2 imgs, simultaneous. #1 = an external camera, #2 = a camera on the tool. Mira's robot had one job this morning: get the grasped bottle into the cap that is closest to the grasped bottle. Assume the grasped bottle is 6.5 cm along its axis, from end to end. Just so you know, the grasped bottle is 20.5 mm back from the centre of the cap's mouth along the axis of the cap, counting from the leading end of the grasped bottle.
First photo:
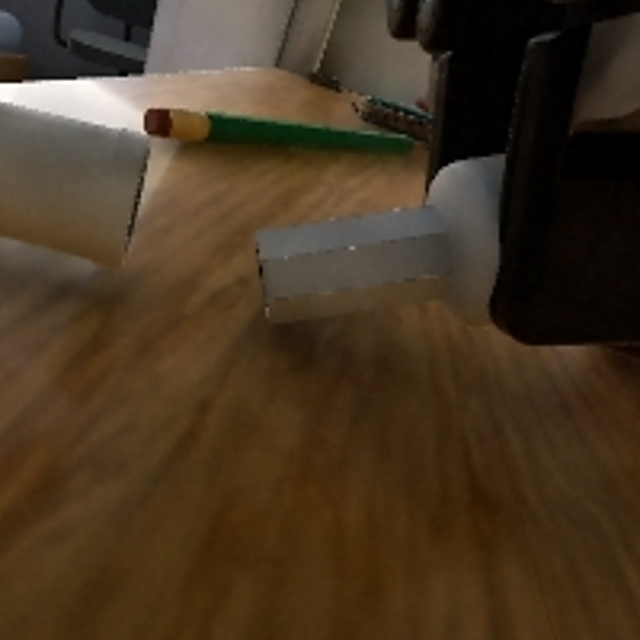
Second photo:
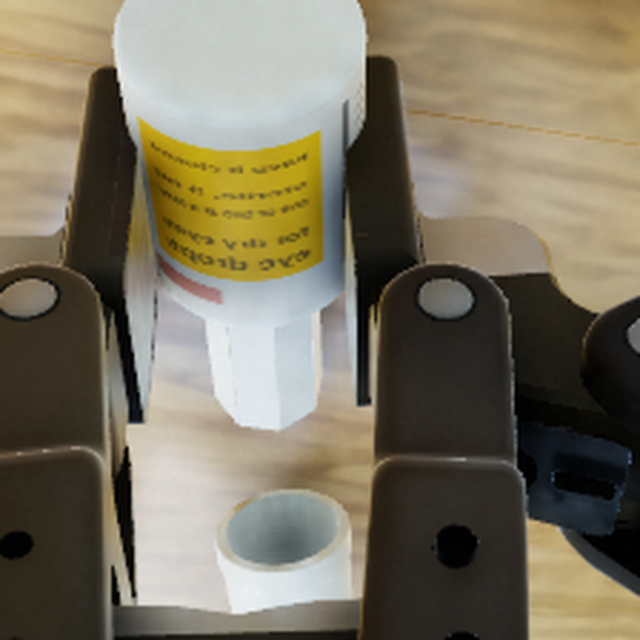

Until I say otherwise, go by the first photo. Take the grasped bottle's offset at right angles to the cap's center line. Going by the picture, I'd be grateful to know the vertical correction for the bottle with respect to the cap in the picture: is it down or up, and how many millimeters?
Up, 5.9 mm
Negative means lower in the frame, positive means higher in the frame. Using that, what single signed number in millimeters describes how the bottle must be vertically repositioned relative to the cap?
+5.9 mm
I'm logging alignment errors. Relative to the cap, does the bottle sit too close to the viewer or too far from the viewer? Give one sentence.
It sits too far from the viewer.
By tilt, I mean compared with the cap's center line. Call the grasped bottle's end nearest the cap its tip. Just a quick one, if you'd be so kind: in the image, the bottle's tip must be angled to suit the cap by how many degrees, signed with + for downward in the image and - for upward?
-22°
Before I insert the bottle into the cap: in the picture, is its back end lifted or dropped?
Lifted
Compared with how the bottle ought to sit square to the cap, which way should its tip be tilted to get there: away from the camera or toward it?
Toward it
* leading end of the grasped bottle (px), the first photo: (261, 276)
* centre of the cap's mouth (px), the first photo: (136, 204)
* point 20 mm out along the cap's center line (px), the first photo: (269, 238)
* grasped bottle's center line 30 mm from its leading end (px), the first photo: (456, 247)
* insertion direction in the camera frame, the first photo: [-0.96, -0.22, -0.18]
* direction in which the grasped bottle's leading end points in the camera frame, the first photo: [-0.99, 0.15, 0.01]
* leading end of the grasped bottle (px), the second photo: (268, 386)
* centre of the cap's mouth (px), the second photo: (281, 528)
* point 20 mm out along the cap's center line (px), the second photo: (265, 412)
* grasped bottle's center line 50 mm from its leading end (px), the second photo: (247, 128)
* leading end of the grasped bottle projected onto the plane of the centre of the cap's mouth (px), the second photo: (284, 503)
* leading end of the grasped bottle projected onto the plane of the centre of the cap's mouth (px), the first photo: (127, 244)
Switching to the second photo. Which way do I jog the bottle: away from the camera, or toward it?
toward
